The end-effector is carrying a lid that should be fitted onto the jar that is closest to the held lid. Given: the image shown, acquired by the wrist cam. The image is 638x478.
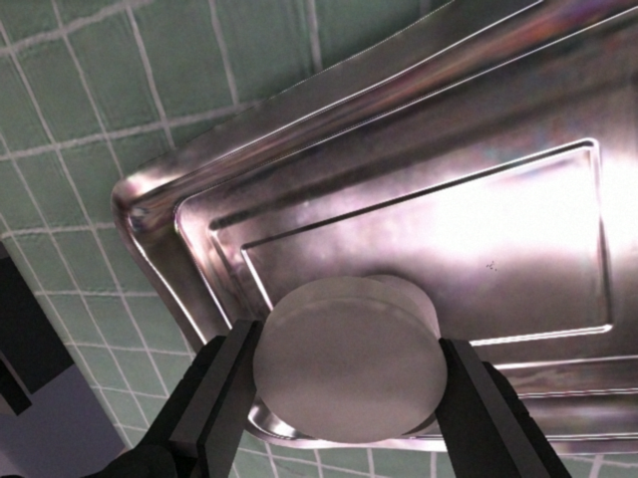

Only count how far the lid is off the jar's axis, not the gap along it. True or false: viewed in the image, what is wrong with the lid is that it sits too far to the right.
False

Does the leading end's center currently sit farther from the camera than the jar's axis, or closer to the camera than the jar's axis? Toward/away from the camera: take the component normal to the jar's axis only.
closer
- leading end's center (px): (346, 350)
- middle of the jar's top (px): (377, 393)
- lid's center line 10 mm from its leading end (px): (347, 377)
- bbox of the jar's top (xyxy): [314, 340, 448, 439]
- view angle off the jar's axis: 50.2 deg
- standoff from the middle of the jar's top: 5.7 mm
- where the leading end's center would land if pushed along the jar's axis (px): (349, 338)
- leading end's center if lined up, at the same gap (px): (376, 407)
